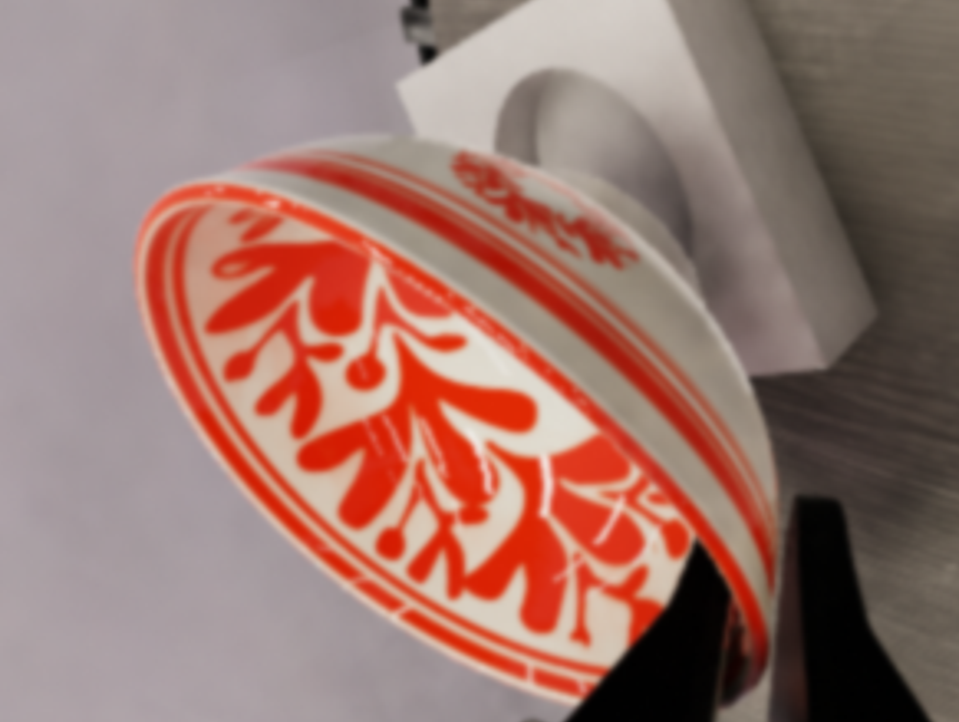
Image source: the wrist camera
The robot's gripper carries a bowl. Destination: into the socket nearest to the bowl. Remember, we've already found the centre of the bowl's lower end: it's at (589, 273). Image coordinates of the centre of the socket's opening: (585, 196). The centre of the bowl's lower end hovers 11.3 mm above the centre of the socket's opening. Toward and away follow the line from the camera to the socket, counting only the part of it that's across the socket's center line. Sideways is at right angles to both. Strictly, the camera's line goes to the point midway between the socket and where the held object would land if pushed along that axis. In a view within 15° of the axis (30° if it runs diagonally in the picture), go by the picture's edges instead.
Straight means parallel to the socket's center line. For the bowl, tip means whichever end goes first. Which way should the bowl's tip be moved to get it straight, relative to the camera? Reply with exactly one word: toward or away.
toward
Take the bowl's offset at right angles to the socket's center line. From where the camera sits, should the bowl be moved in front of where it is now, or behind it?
behind
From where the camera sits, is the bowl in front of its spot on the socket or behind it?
in front
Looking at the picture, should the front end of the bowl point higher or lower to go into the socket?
lower
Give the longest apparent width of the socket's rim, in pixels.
268
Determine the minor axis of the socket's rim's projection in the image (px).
169
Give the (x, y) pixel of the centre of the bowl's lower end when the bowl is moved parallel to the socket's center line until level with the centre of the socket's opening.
(627, 248)
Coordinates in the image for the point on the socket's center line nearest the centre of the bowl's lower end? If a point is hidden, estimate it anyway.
(545, 219)
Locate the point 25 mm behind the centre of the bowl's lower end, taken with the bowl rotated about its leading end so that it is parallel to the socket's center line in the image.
(493, 335)
